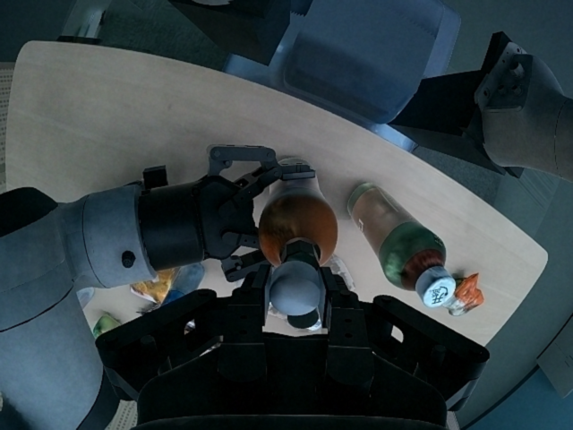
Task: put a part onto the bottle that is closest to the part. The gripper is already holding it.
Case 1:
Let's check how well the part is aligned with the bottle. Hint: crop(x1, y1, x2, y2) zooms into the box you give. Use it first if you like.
crop(250, 220, 350, 320)
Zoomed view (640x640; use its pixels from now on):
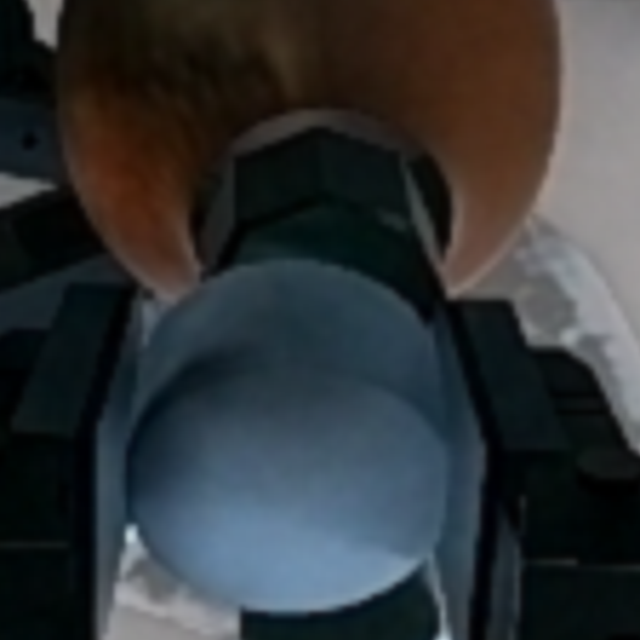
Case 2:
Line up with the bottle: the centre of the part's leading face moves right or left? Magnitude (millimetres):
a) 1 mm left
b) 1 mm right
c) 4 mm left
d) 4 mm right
d
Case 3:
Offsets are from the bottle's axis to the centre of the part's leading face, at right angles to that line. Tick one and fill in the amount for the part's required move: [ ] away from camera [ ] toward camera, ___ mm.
Toward camera, 5 mm
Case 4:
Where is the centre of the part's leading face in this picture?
x=290, y=384
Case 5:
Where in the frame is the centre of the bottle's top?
x=323, y=297
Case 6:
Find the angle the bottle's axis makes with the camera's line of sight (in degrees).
33.8°
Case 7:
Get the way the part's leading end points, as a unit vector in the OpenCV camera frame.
[0.04, -0.38, 0.92]
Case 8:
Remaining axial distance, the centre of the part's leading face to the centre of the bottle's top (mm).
7 mm
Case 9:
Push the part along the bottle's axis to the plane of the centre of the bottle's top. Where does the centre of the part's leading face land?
x=287, y=340
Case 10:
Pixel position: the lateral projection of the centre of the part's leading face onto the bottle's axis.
x=327, y=341
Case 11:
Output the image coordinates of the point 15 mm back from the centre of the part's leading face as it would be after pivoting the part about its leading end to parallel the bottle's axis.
x=295, y=484
